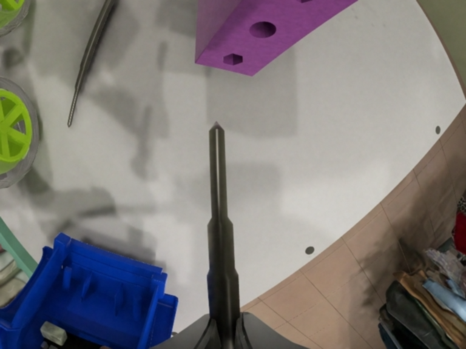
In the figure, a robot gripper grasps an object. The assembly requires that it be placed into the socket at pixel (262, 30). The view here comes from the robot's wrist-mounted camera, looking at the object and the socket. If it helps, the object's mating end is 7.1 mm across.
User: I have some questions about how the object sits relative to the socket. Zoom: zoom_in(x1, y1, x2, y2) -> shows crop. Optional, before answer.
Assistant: zoom_in(70, 0, 350, 280)
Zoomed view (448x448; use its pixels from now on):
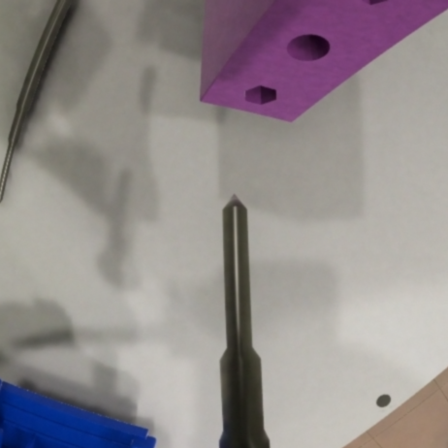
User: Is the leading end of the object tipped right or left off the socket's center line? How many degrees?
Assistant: left, 0.6 degrees
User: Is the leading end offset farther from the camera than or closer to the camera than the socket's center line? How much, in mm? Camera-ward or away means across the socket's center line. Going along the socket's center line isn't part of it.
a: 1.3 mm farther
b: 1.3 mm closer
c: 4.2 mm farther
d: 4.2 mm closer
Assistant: c
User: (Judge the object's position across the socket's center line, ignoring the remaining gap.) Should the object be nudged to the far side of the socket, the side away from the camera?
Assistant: No
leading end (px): [234, 193]
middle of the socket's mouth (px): [308, 48]
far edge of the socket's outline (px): [307, 61]
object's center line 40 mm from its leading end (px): [243, 418]
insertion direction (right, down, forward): [-0.03, -0.99, 0.11]
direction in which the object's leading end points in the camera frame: [-0.04, -0.99, 0.10]
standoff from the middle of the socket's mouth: 29.5 mm
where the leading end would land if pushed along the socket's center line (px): [233, 64]
